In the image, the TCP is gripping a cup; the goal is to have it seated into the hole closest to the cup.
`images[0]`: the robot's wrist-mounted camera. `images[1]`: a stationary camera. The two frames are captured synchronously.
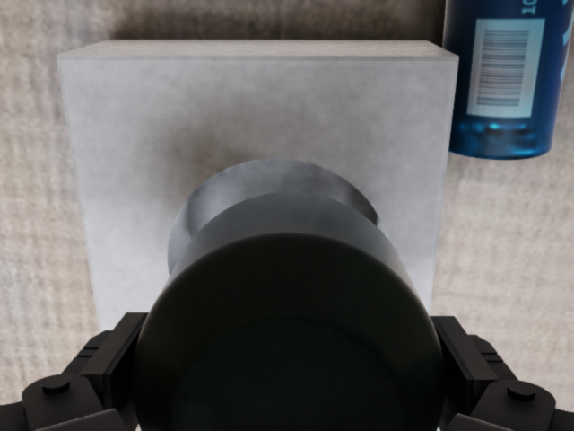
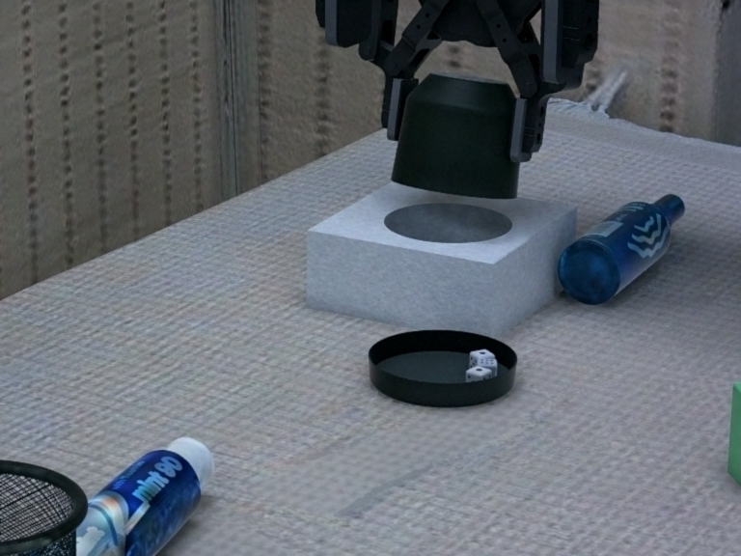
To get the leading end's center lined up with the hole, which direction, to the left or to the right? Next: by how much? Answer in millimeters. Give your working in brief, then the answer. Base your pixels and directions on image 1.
Leading end at [290, 312], hole at [277, 265]
Gap along the axis ≈ 23.7 mm
Pushed straight in, it lands at [291, 275]
Its miss has a component of 14.8 px to the right
Scale that way ≈ 2.85 px/mm
Offset = 14.8 / 2.85 = 5.2 mm
Answer: 5.2 mm left

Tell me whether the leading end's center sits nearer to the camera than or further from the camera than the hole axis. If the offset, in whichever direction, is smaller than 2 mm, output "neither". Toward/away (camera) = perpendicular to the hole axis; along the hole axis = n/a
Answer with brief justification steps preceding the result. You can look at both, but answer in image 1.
Image 1: leading end at [290, 312], hole at [277, 265]
Image 2: leading end at [453, 188], hole at [448, 222]
Let g be the gap along the axis, d the offset away from image 1's camera, and s the offset to the right in image 1
s ≈ 5.2 mm
In image 1 it looks 14.4 mm out along the axis: 0.47 g + 0.88 d - 0.03 s = 14.4
In image 2 it looks 20.7 mm out along the axis: 0.95 g - 0.27 d - 0.15 s = 20.7
Solving: g = 23.7 mm, d = 3.9 mm
Answer: further

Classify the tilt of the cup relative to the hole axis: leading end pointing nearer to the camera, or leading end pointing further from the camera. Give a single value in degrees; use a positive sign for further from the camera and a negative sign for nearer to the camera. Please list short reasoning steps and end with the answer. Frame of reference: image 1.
If it were straight, the cup would be seen about 33° from end-on
It's seen about 20° from end-on
Its tail end leans 33 - 20 = 13° nearer to the camera, so its leading end points further from the camera
Answer: 13
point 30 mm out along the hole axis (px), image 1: [273, 312]
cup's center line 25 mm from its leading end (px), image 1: [289, 344]
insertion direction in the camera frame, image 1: [0.03, -0.39, 0.92]
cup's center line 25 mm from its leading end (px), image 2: [459, 146]
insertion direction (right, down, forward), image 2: [-0.02, 0.94, 0.33]
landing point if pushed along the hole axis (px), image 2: [452, 225]
